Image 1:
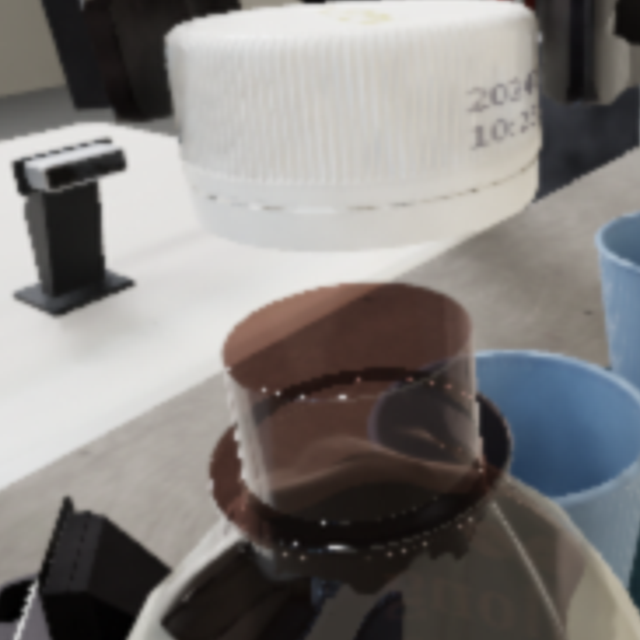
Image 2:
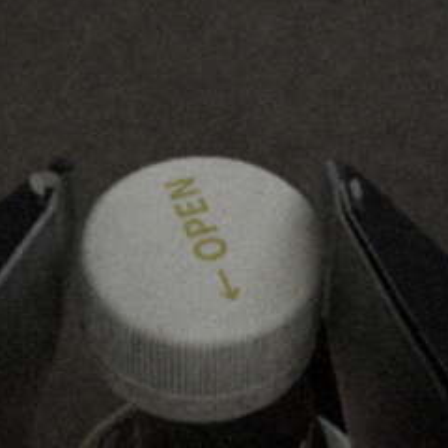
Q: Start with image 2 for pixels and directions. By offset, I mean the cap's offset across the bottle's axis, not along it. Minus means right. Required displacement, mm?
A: -3.4 mm

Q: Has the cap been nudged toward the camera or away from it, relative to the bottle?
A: Away from it

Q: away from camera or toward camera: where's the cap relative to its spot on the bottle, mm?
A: away from camera, 2.1 mm
